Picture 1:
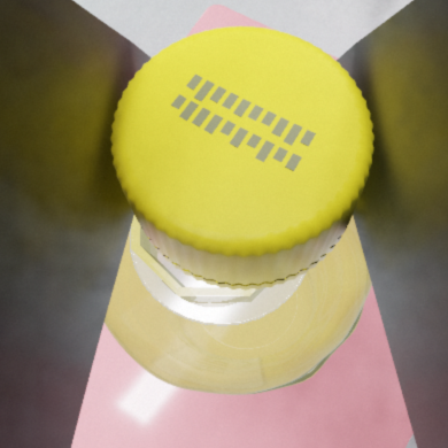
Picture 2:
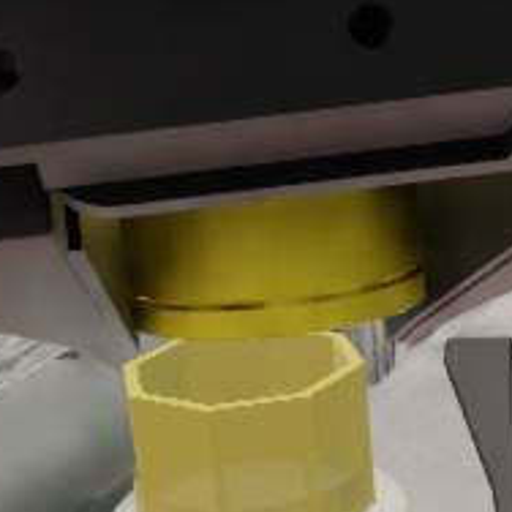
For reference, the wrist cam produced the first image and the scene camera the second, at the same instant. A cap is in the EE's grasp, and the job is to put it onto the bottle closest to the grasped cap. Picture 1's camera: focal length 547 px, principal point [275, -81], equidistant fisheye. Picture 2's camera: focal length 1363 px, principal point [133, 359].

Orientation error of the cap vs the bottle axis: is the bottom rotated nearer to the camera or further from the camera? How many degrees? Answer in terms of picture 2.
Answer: 6° nearer

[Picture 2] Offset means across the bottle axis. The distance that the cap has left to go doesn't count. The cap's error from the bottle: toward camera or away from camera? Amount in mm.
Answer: Away from camera, 4 mm.

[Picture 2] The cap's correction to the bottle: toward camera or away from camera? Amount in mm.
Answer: Toward camera, 4 mm.

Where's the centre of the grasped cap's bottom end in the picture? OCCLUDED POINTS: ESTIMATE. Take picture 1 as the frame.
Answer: [243, 185]

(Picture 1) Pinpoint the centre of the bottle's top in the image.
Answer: [212, 218]

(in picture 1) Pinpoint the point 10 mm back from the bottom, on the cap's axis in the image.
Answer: [243, 158]

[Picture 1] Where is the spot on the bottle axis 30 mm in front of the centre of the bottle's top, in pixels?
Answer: [189, 156]

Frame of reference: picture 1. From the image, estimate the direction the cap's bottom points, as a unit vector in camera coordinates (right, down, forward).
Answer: [-0.04, 0.76, 0.65]

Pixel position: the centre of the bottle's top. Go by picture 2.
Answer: [240, 364]

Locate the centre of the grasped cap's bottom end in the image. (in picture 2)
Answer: [275, 307]

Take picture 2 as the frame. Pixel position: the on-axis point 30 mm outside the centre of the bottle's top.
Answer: [209, 81]

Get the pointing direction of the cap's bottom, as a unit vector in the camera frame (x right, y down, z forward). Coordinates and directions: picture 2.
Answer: [0.12, 0.97, 0.22]

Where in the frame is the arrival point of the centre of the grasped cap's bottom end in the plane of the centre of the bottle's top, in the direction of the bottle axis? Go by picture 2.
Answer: [279, 346]

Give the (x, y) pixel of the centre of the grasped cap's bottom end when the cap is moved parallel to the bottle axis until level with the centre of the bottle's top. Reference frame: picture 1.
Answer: [244, 193]
